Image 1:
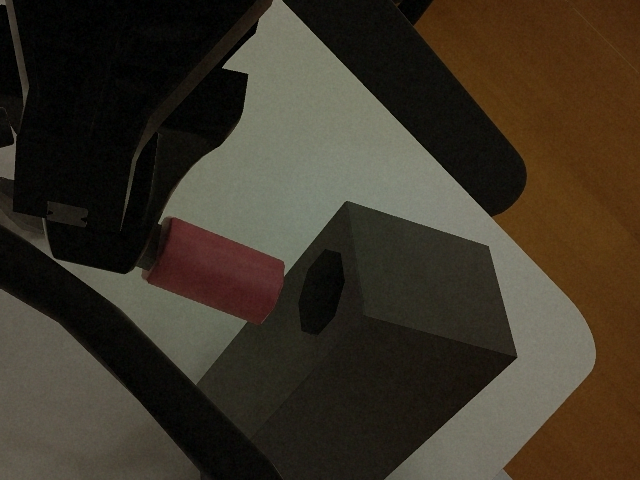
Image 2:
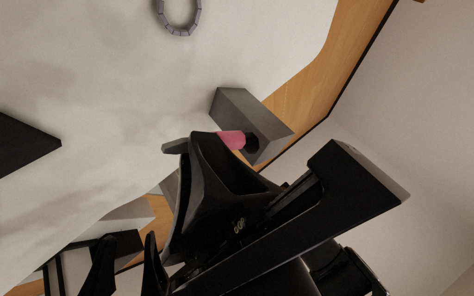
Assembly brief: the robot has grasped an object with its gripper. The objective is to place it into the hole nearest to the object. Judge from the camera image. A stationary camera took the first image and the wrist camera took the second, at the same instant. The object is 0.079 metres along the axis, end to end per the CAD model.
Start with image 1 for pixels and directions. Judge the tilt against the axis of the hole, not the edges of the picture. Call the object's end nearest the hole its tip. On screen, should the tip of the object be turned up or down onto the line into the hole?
up
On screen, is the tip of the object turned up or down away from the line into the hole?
down
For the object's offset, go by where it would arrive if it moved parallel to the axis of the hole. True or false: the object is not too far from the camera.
False
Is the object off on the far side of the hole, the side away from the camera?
Yes
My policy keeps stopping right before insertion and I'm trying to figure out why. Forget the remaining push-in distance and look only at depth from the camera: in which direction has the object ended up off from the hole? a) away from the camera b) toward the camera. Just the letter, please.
a
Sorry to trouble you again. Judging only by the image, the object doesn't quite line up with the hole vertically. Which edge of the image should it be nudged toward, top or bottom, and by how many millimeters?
Top, 3.8 mm
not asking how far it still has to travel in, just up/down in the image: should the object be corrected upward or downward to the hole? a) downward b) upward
b
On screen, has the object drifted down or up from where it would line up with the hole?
Down
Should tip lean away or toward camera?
away
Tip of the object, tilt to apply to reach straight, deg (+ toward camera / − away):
-7°
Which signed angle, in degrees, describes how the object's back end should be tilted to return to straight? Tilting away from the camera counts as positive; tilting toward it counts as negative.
-7°
